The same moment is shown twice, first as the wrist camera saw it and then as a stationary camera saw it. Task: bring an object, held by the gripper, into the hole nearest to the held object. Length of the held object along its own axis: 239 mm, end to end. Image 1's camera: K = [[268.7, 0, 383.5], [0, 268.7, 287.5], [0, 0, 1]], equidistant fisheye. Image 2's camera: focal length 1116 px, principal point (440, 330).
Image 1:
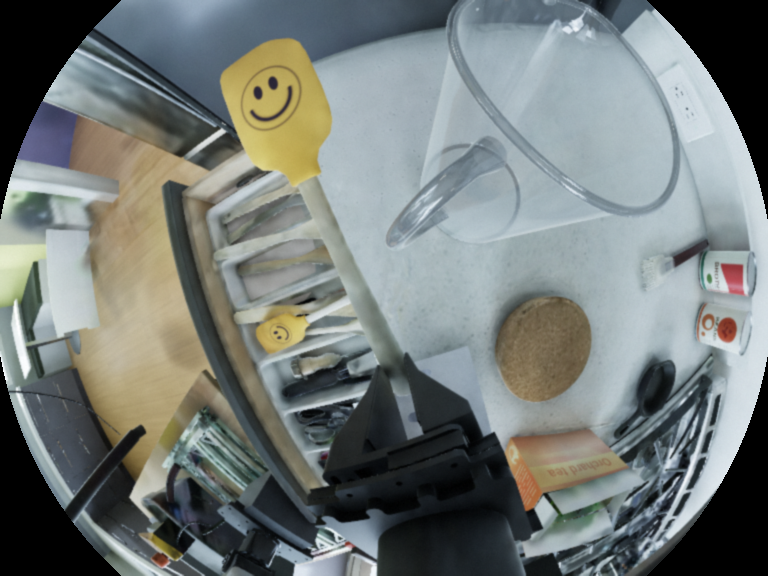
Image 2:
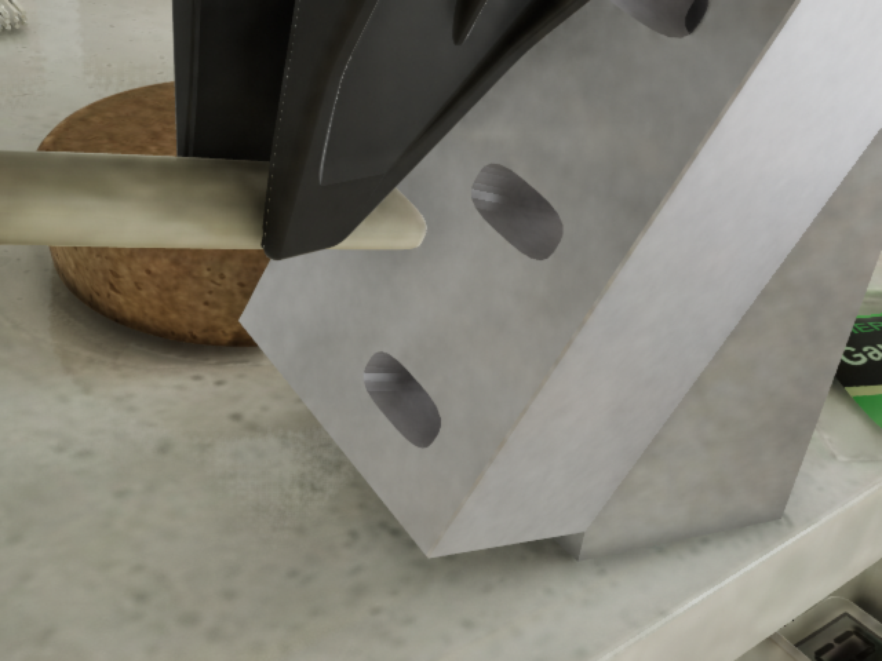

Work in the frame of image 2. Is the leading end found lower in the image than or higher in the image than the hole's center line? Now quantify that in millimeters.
lower, 3.1 mm
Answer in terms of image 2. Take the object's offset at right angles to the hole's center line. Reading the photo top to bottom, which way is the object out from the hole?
Toward the bottom
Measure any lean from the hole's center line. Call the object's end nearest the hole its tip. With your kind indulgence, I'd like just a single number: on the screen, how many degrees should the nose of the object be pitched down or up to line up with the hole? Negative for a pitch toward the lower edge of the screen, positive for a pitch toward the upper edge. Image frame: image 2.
-6°
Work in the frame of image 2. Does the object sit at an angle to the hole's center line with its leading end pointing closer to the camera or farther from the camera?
closer
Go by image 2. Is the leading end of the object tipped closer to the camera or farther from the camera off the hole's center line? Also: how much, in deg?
closer, 3 deg
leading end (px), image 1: (408, 392)
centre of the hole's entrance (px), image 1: (421, 415)
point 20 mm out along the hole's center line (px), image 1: (413, 401)
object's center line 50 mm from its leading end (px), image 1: (380, 337)
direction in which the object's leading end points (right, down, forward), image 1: [0.38, 0.86, 0.34]
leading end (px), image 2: (399, 208)
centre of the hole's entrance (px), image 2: (515, 210)
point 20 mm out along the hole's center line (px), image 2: (437, 195)
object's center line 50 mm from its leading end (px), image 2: (93, 198)
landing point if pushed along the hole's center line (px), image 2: (509, 228)
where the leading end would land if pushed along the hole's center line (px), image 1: (420, 412)
